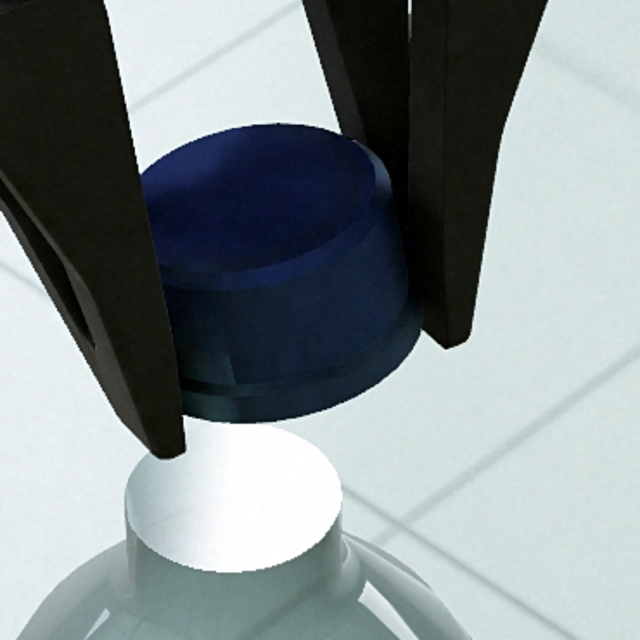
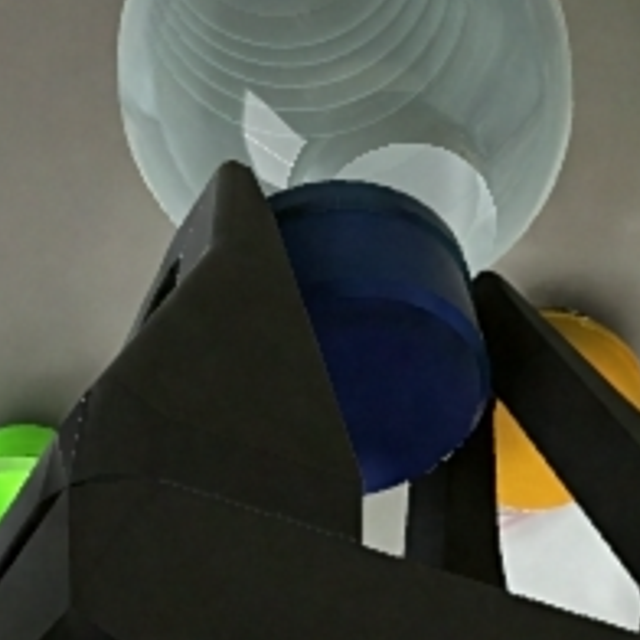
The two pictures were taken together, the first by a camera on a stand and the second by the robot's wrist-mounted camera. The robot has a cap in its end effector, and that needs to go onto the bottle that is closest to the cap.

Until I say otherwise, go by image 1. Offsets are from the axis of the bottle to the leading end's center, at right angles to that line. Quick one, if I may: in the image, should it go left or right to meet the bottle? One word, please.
left

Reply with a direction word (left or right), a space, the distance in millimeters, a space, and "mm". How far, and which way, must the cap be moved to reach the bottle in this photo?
left 6.0 mm

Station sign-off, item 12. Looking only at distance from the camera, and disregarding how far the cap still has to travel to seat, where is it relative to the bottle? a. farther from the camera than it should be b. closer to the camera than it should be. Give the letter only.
a

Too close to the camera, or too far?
Too far.

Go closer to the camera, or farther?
Closer.

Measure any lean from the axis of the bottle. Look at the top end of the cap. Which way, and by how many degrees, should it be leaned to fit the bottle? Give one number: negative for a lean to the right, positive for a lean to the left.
-9°

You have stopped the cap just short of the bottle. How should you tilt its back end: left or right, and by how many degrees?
Right, 9°

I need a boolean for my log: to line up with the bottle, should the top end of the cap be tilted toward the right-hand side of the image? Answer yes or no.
yes

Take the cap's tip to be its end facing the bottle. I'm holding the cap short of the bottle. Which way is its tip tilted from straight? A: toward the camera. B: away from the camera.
A
